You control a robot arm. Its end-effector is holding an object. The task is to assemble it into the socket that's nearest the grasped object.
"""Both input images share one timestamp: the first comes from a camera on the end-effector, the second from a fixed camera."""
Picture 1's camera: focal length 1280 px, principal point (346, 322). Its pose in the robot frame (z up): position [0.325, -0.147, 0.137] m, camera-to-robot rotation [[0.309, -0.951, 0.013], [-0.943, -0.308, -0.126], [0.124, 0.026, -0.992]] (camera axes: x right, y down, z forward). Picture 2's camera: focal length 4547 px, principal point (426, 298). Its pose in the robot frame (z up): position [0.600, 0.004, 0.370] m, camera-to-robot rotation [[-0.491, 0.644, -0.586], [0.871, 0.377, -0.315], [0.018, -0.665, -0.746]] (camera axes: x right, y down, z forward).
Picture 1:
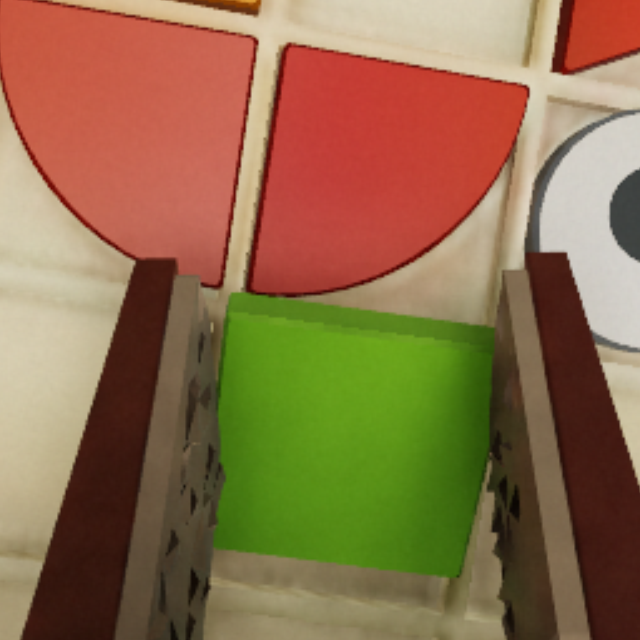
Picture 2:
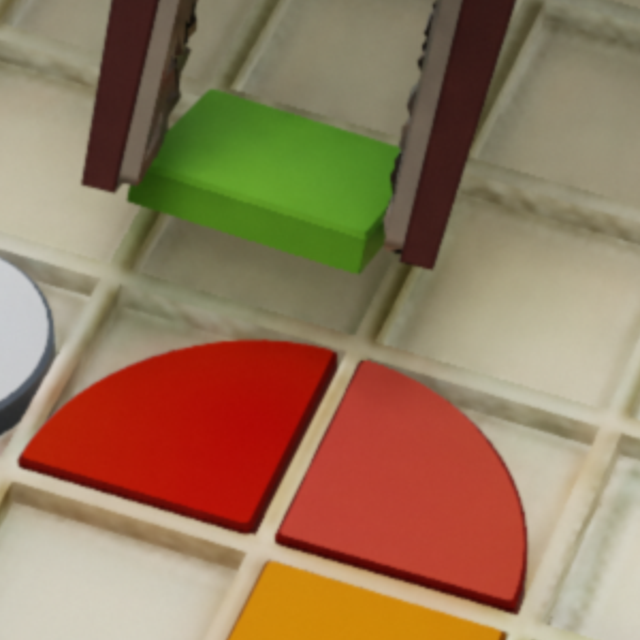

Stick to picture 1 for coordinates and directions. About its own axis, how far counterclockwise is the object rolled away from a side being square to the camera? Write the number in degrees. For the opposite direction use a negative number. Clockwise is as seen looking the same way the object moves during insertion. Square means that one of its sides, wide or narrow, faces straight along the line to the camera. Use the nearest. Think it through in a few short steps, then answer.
Across its leading end, its midline runs from (214, 411) to (482, 446)
Square to the camera, that would run from (214, 428) to (484, 430)
So it's rolled about 8° clockwise
Answer: -8
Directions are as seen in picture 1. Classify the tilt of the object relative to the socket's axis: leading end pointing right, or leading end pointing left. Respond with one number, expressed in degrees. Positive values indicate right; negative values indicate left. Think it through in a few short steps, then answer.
Leading end at (349, 429)
10 mm back along its center line: (349, 488)
If it were straight, that would be at (363, 441)
The difference has a component of 13.3 px left
At about 11.14 px/mm, that's 13.3 / 11.14 = 1.2 mm
Its rear end leans asin(1.2 / 10) = 7° that way, so its leading end points right
Answer: 7
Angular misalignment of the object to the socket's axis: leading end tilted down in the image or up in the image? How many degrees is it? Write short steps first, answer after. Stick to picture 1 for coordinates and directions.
Leading end at (349, 429)
10 mm back along its center line: (349, 488)
If it were straight, that would be at (363, 441)
The difference has a component of 48.1 px down in the image
At about 11.15 px/mm, that's 48.1 / 11.15 = 4.3 mm
Its rear end leans asin(4.3 / 10) = 25° that way, so its leading end points up in the image
Answer: up, 25°
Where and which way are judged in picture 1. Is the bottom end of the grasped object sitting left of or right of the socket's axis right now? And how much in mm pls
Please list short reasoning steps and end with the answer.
Leading end at (349, 429), socket at (340, 473)
Gap along the axis ≈ 8.9 mm
Pushed straight in, it lands at (338, 420)
Its miss has a component of 2.2 px left
Scale that way ≈ 9.61 px/mm
Offset = 2.2 / 9.61 = 0.2 mm
Answer: left, 0.2 mm
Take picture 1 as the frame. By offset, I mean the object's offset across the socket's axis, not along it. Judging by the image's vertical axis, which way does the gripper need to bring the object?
Down
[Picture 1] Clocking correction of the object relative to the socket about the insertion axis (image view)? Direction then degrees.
CW 2 deg
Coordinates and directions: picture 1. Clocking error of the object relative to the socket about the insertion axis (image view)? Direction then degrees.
CCW 2 deg
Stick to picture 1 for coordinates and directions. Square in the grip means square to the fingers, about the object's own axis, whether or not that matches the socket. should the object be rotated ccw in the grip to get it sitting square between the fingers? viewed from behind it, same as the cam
yes
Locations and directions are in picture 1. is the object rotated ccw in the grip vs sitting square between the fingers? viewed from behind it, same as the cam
no
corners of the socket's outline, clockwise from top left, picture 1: (235, 325), (484, 364), (443, 617), (194, 584)
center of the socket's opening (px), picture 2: (286, 216)
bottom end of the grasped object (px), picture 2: (277, 197)
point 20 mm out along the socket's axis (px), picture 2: (285, 88)
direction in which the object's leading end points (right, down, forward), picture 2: [-0.22, 0.89, 0.40]
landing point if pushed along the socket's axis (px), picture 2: (278, 253)
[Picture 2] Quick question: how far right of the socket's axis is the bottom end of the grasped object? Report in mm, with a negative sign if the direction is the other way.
-1.0
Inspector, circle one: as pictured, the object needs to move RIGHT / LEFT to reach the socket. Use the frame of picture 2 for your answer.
Right
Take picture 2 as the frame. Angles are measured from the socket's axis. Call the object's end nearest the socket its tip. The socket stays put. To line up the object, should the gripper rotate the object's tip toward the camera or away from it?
Rotate the tip 24° away from the camera.
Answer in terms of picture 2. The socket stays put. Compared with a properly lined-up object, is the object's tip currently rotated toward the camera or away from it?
The tip is rotated 24° toward the camera.
